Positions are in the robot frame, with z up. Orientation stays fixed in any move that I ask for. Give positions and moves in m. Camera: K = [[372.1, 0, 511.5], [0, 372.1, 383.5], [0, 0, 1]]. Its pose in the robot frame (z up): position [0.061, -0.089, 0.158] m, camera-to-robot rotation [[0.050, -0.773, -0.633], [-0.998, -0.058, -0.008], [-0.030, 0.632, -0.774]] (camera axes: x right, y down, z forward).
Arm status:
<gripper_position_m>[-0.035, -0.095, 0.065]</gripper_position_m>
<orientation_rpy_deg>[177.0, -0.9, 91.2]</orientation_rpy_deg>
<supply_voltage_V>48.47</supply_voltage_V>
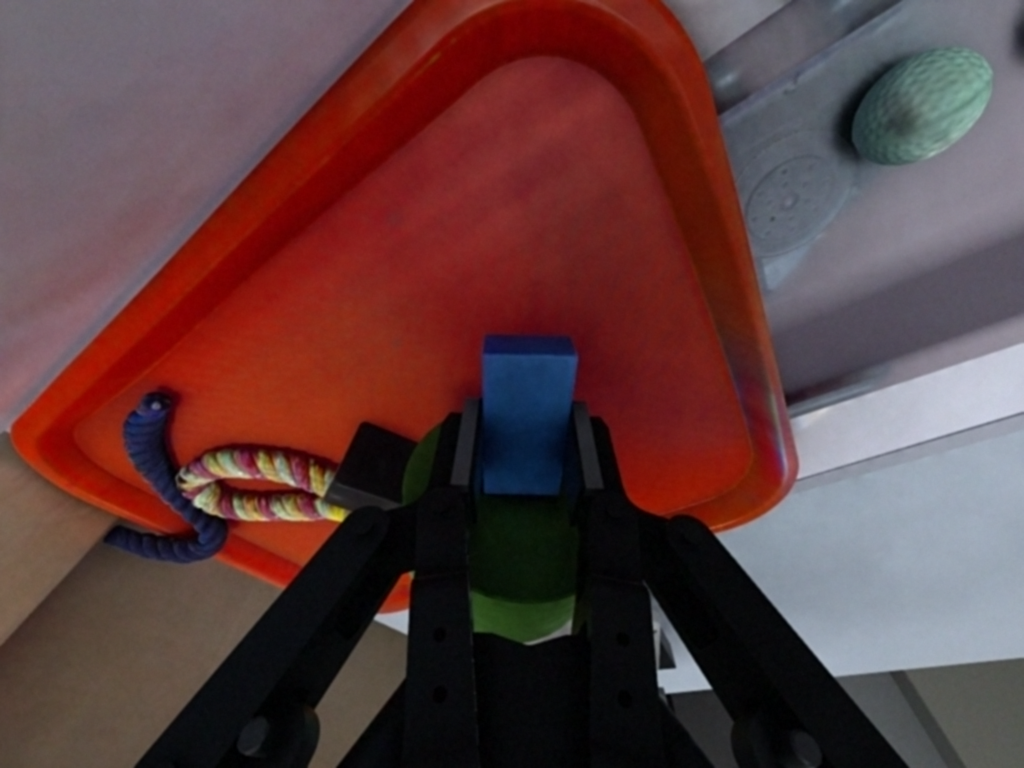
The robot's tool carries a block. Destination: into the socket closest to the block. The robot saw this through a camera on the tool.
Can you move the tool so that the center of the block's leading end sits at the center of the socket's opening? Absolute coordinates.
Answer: [-0.038, -0.094, 0.062]
